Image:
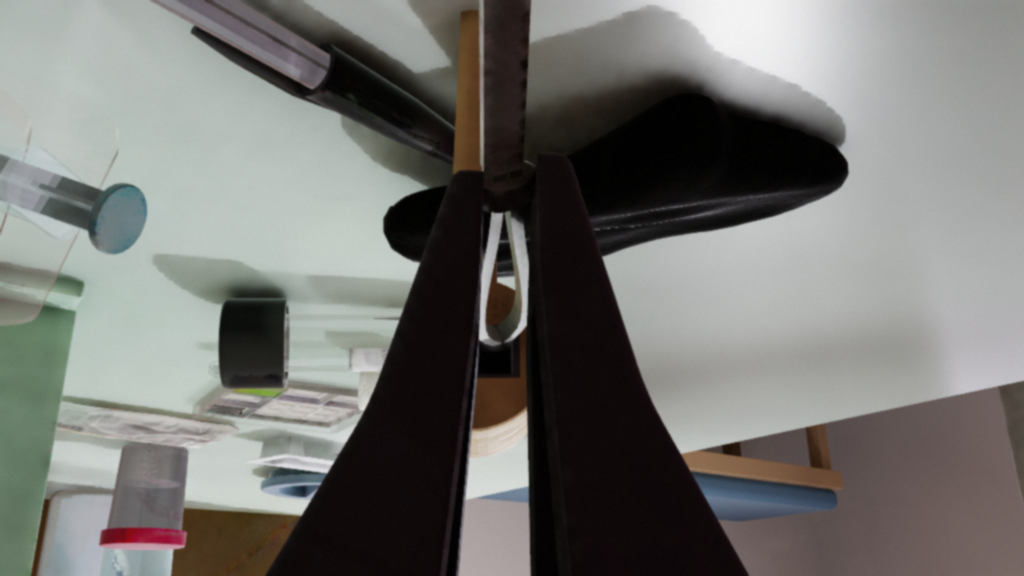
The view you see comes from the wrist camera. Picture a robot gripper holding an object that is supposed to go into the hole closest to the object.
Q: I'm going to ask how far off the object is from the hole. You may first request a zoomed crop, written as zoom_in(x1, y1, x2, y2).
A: zoom_in(370, 200, 610, 440)
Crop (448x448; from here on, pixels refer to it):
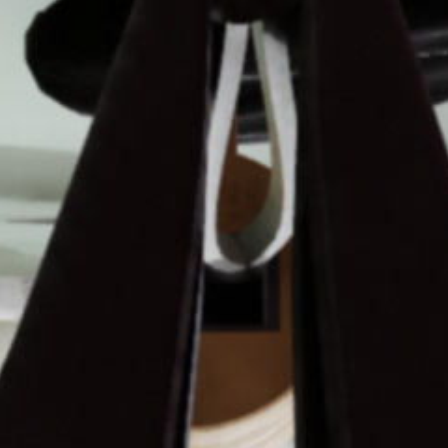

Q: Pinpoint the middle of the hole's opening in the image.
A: (190, 282)

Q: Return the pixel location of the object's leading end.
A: (242, 252)

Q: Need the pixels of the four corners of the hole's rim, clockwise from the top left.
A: (114, 241), (265, 241), (266, 324), (112, 325)

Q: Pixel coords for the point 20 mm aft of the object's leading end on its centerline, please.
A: (244, 131)

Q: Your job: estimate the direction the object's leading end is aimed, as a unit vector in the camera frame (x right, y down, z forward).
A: [-0.02, 0.48, 0.88]

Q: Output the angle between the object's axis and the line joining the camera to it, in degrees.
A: 25

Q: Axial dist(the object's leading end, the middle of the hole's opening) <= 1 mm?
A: No

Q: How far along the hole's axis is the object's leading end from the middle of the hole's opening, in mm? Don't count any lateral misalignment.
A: 8 mm

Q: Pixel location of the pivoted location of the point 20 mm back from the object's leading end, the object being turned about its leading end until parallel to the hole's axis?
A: (243, 163)

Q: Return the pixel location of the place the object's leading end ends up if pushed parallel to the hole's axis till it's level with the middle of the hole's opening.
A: (241, 279)

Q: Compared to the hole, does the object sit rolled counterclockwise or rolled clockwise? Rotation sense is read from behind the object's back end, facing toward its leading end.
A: Counterclockwise

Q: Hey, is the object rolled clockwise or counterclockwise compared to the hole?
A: Counterclockwise

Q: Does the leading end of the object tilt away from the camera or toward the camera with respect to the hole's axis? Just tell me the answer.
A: Toward

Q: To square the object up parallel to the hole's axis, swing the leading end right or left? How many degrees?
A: 1° right

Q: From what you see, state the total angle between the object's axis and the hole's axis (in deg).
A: 7
